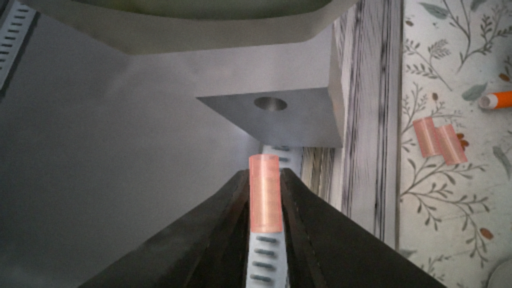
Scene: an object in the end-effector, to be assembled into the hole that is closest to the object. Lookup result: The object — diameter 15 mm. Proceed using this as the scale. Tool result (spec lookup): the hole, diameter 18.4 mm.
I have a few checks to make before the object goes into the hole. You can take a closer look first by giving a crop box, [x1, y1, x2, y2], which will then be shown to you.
[200, 60, 400, 260]
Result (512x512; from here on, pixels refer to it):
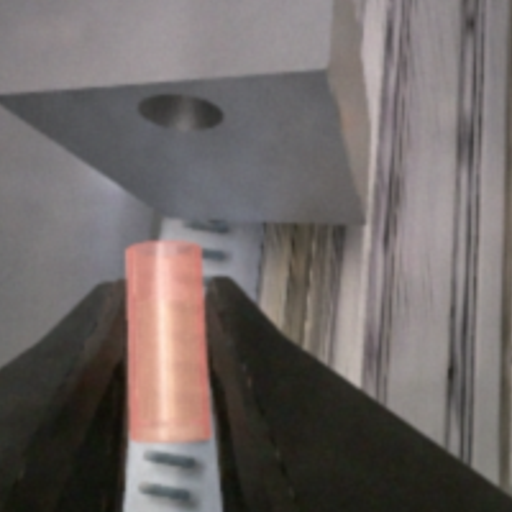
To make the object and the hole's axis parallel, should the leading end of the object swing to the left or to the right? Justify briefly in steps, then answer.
Leading end at [163, 249]
30 mm back along its center line: [169, 409]
If it were straight, that would be at [143, 406]
The difference has a component of 25.8 px to the right
At about 5.41 px/mm, that's 25.8 / 5.41 = 4.8 mm
Its rear end leans asin(4.8 / 30) = 9° that way, so its leading end points to the left
Answer: right
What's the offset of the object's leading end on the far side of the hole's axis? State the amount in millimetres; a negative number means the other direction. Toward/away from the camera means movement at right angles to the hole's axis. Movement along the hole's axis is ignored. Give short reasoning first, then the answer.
Leading end at [163, 249], hole at [180, 113]
Gap along the axis ≈ 30.1 mm
Pushed straight in, it lands at [181, 109]
Its miss has a component of 4.2 px nearer to the camera
Scale that way ≈ 1.91 px/mm
Offset = 4.2 / 1.91 = 2.2 mm
Answer: -2.2
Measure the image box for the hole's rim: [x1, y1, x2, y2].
[137, 94, 223, 130]
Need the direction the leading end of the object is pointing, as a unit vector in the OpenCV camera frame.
[-0.02, -0.96, 0.28]
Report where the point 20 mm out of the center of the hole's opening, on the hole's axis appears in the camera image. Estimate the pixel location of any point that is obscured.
[168, 203]
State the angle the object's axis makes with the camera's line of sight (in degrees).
77°
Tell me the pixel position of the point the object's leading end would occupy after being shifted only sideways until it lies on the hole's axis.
[162, 251]
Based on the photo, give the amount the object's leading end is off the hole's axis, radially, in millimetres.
2.2 mm
